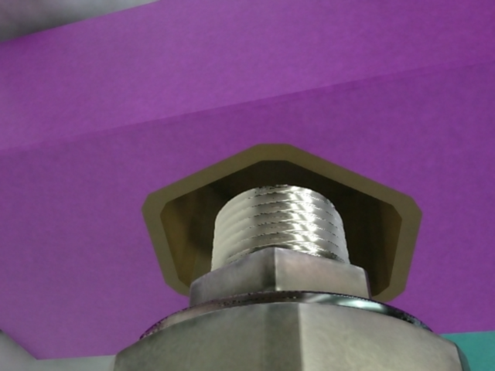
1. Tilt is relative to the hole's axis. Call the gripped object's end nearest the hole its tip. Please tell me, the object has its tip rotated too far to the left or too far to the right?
Too far to the left.
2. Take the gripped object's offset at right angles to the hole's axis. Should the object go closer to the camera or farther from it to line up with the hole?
Farther
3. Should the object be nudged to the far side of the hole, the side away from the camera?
Yes
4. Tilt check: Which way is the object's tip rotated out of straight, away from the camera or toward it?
The tip is rotated 3° toward the camera.
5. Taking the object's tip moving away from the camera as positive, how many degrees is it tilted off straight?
-3°
